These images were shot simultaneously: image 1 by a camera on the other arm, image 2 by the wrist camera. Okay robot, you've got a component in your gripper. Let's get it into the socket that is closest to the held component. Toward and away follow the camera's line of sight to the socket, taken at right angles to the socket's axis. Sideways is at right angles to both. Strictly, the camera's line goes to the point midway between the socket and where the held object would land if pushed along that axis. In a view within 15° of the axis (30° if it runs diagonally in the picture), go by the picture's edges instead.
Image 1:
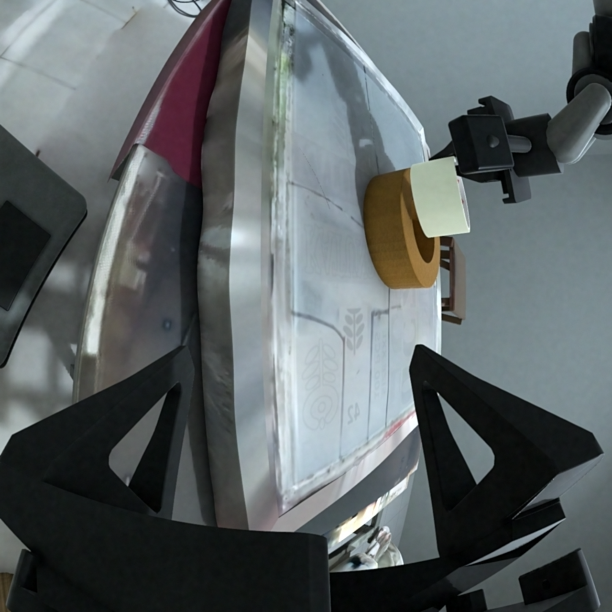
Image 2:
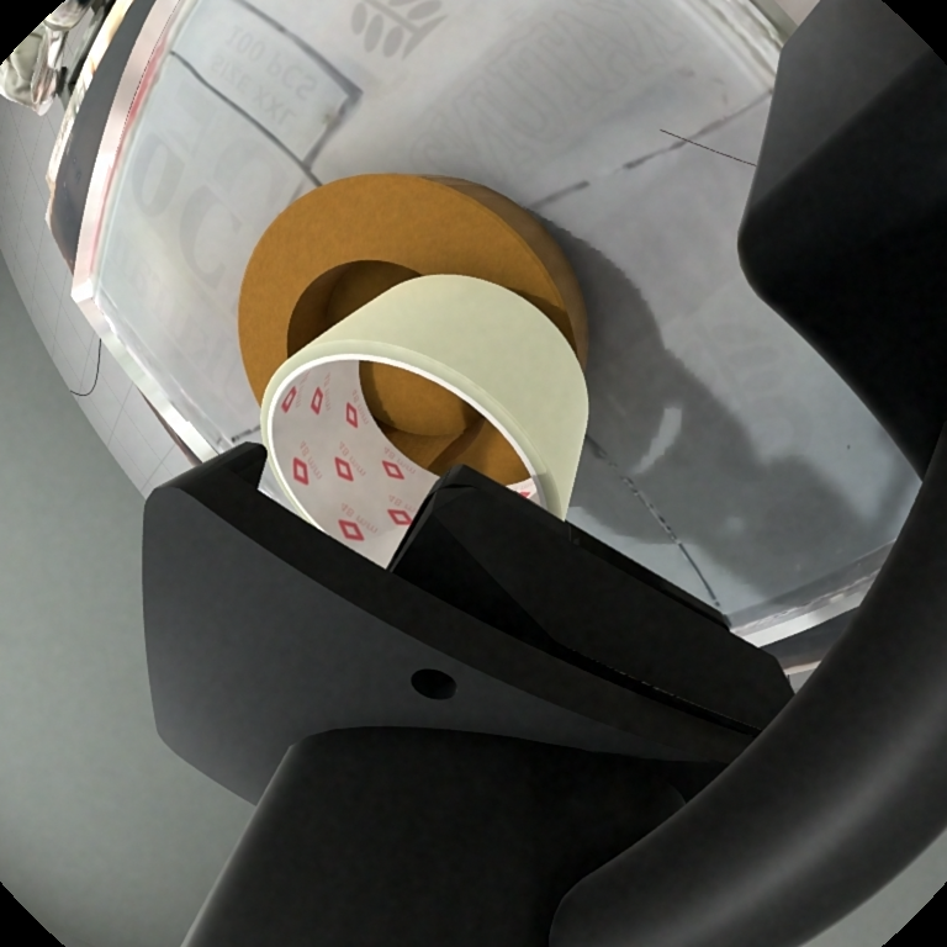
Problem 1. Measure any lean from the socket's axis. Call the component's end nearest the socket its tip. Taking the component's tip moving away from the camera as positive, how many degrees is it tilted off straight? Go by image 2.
-4°
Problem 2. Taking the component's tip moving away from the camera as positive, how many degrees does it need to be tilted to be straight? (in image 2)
4°
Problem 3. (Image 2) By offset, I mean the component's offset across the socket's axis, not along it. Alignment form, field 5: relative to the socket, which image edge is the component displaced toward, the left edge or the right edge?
Right edge
